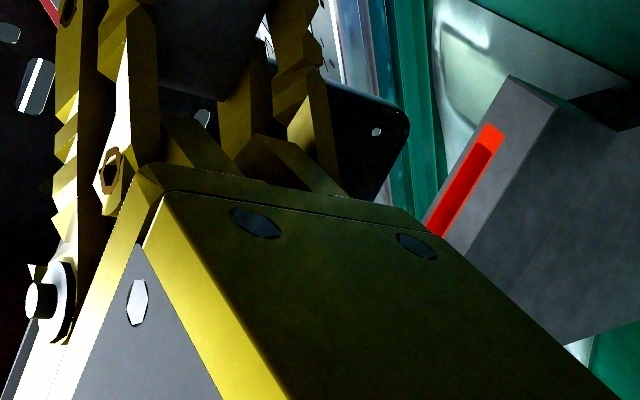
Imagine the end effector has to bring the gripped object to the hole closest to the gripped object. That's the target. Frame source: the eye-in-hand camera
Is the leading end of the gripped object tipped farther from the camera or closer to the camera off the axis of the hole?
farther
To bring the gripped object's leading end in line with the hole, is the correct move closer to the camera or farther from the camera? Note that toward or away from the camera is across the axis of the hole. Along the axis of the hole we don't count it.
closer
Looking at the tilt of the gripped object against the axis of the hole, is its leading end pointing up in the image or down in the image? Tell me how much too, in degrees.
up, 1°
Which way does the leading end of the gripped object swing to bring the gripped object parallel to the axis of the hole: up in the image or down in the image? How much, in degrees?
down, 1°
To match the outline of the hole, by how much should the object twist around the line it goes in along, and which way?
Clockwise, 2°.
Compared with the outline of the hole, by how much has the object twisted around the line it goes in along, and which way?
Anticlockwise, 2°.
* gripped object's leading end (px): [362, 207]
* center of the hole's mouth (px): [430, 236]
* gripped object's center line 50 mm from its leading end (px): [237, 178]
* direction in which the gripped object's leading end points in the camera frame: [0.79, 0.18, 0.58]
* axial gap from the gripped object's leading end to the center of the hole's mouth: 31 mm
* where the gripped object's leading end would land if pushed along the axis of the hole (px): [428, 224]
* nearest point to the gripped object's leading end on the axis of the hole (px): [364, 219]
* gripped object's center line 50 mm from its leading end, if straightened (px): [233, 173]
